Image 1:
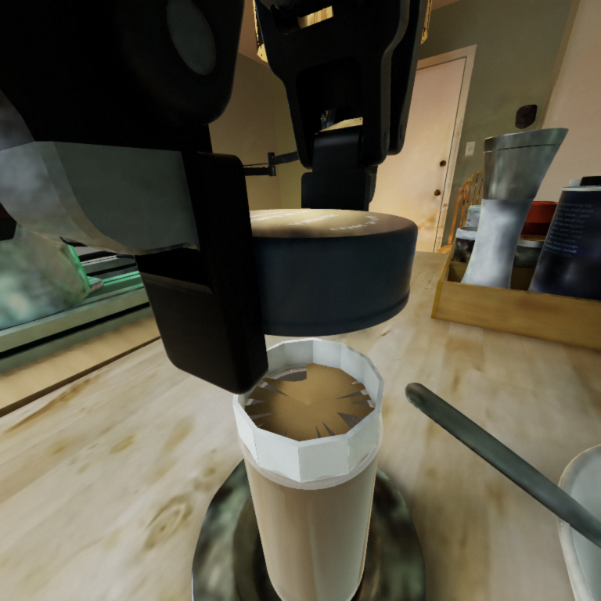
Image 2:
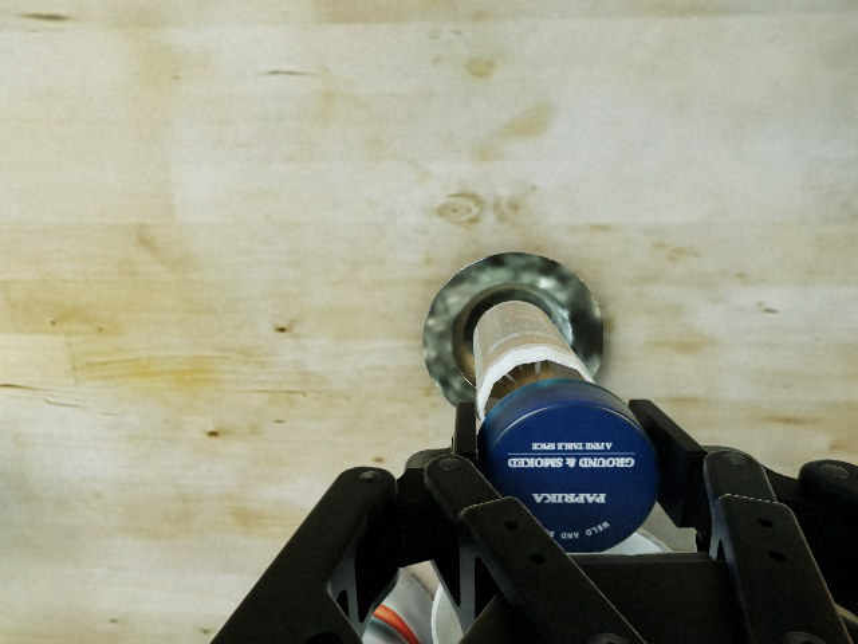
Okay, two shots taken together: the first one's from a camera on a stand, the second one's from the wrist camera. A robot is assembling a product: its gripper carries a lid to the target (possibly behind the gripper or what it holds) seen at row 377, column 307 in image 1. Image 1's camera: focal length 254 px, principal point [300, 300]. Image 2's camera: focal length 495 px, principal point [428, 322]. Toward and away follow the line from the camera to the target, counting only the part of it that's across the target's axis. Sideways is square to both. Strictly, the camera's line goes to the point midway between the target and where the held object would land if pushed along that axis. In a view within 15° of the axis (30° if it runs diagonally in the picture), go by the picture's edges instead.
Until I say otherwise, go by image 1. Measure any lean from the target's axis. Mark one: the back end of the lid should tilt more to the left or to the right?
left
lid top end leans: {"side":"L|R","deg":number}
{"side":"R","deg":2}
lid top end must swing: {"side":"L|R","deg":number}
{"side":"L","deg":2}
